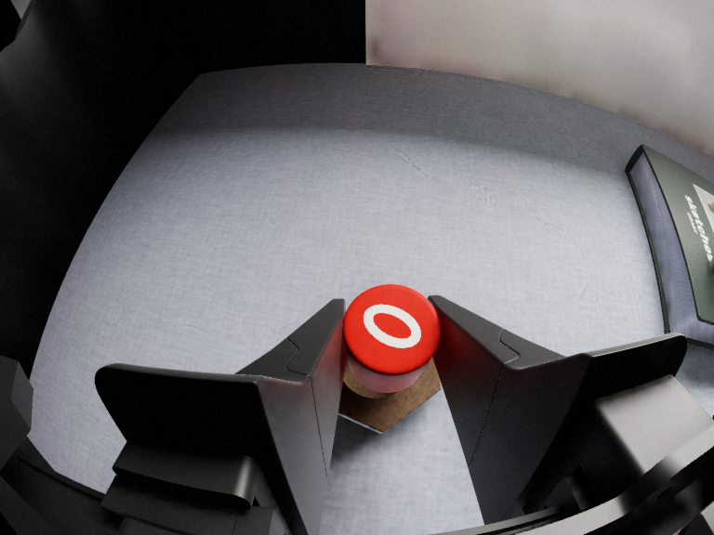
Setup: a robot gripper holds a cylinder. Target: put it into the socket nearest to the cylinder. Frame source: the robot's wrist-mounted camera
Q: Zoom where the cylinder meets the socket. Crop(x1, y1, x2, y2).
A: crop(270, 260, 460, 450)
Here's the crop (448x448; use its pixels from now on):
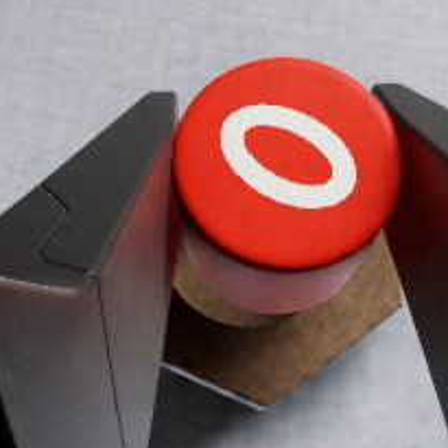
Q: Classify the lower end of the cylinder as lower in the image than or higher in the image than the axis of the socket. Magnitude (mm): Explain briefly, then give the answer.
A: Bottom at (274, 225), socket at (249, 240)
Gap along the axis ≈ 11.3 mm
Pushed straight in, it lands at (270, 243)
Its miss has a component of 3.3 px down in the image
Scale that way ≈ 5.72 px/mm
Offset = 3.3 / 5.72 = 0.6 mm
Answer: 0.6 mm lower
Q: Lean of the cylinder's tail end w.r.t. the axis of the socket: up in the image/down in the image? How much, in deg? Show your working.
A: Bottom at (274, 225)
20 mm back along its center line: (283, 182)
If it were straight, that would be at (283, 186)
The difference has a component of 4.9 px up in the image
At about 7.27 px/mm, that's 4.9 / 7.27 = 0.7 mm
Its tail end leans asin(0.7 / 20) = 2° that way, so its bottom points down in the image
Answer: 2° up
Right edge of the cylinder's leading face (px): (365, 222)
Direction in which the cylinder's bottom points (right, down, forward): [0.03, 0.53, 0.85]
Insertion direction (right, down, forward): [0.03, 0.50, 0.86]
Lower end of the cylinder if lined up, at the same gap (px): (251, 222)
